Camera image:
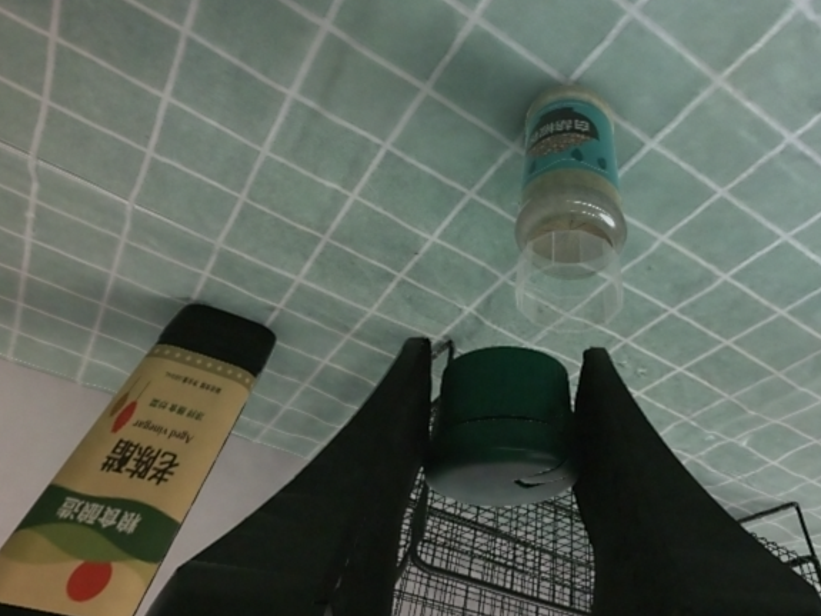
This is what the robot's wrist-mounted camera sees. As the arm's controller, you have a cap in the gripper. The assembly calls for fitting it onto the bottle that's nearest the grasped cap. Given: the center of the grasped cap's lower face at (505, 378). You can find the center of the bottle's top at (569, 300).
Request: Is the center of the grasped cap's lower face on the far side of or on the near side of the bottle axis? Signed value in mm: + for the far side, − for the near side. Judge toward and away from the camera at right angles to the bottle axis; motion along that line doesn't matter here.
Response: 7
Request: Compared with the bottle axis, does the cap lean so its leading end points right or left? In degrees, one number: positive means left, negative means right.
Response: 5
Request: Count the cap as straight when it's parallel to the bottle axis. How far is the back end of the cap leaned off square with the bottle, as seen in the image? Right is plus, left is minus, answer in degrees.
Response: 5°
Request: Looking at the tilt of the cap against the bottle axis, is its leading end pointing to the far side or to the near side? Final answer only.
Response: Near side
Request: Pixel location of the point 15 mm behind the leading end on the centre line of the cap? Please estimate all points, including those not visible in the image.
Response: (504, 439)
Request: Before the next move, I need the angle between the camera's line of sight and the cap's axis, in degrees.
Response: 63°
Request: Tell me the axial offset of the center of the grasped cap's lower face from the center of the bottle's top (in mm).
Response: 21 mm
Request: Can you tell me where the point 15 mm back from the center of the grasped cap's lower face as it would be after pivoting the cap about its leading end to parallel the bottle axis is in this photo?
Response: (499, 437)
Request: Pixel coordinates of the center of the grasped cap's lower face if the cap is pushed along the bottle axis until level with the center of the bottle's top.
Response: (512, 311)
